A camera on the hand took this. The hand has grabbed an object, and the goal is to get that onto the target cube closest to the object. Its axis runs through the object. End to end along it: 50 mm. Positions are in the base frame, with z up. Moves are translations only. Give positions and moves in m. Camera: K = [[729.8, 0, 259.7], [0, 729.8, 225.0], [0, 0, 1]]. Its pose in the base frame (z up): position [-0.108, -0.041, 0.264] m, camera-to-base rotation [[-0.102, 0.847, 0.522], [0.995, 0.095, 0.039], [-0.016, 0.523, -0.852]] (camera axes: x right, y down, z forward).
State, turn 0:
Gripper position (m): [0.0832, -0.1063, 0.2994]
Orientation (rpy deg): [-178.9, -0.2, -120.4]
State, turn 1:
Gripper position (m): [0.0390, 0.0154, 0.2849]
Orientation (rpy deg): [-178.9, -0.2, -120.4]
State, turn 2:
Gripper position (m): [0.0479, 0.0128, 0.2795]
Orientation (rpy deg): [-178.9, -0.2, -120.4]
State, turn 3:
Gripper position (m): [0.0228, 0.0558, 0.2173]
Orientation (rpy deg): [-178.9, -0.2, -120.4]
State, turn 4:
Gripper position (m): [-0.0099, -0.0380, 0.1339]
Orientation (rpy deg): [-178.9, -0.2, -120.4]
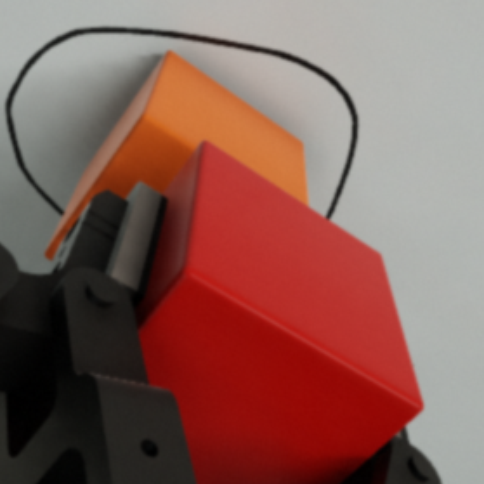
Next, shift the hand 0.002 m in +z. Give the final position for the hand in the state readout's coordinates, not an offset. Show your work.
Now at [-0.0099, -0.0380, 0.1339]
Move by [0.0000, 0.0000, 0.0020]
x: -0.0099 + 0.0000 = -0.0099
y: -0.0380 + 0.0000 = -0.0380
z: 0.1339 + 0.0020 = 0.1359
=> [-0.0099, -0.0380, 0.1359]
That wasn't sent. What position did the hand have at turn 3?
[0.0228, 0.0558, 0.2173]
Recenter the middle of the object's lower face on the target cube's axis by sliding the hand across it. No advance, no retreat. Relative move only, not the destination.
[0.0032, -0.0153, 0.0000]
